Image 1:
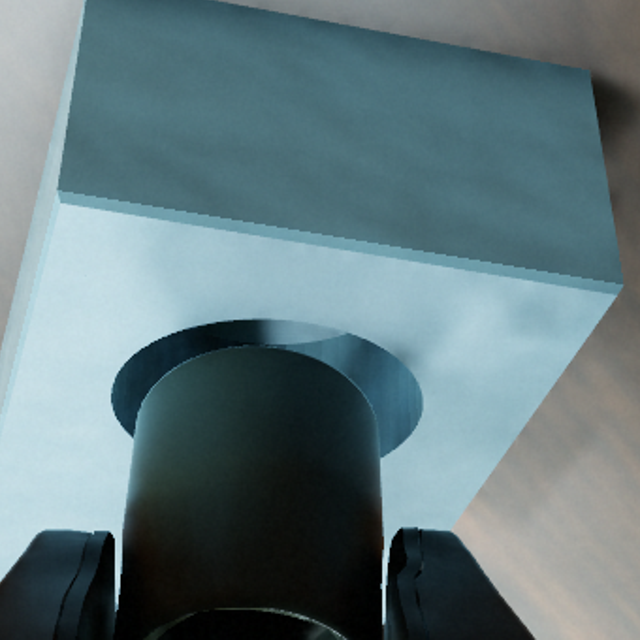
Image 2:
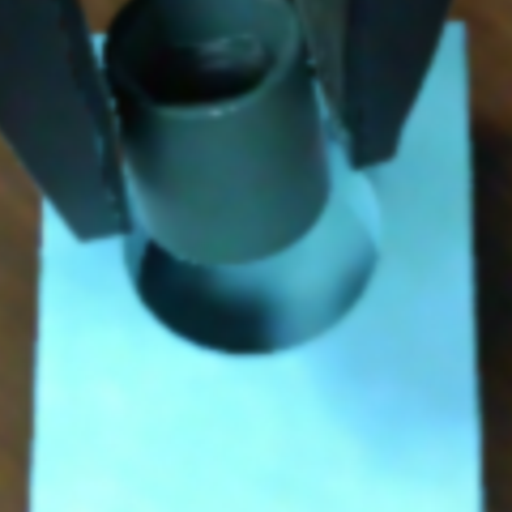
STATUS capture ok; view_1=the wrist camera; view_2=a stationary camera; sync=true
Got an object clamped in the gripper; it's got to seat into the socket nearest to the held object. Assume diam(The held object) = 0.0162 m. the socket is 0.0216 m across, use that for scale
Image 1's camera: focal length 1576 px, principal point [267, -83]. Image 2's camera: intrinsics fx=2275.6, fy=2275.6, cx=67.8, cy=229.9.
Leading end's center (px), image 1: [257, 431]
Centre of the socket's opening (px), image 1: [266, 405]
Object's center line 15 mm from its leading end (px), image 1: [250, 628]
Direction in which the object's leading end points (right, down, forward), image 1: [0.02, -0.47, 0.88]
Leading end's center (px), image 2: [234, 192]
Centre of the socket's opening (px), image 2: [250, 233]
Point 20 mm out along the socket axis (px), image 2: [232, 127]
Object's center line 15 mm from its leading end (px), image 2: [209, 70]
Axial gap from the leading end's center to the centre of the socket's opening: 3.3 mm
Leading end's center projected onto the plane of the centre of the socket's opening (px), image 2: [237, 208]
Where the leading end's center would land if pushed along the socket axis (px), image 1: [258, 386]
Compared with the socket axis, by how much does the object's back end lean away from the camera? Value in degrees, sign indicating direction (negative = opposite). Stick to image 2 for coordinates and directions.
+15
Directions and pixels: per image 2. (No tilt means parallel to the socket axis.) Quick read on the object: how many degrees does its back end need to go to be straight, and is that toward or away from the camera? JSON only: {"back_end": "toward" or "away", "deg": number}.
{"back_end": "toward", "deg": 15}
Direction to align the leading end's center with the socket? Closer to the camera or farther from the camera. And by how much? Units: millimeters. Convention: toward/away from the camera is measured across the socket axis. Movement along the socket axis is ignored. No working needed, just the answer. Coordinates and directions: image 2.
Closer, 2.4 mm
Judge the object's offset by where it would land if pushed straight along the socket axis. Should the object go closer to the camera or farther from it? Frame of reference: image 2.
Closer
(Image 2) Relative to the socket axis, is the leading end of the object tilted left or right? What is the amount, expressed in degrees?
Right, 1 degree
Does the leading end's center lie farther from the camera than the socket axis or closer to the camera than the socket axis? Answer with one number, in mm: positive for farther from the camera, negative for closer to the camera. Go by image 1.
-2.4
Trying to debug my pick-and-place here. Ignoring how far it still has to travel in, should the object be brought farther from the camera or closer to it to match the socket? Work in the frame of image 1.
Farther
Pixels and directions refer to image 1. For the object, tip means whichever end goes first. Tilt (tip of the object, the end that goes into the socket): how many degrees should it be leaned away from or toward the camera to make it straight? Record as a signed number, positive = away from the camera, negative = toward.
-15°
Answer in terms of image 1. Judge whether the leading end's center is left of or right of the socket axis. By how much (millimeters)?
Left, 0.6 mm
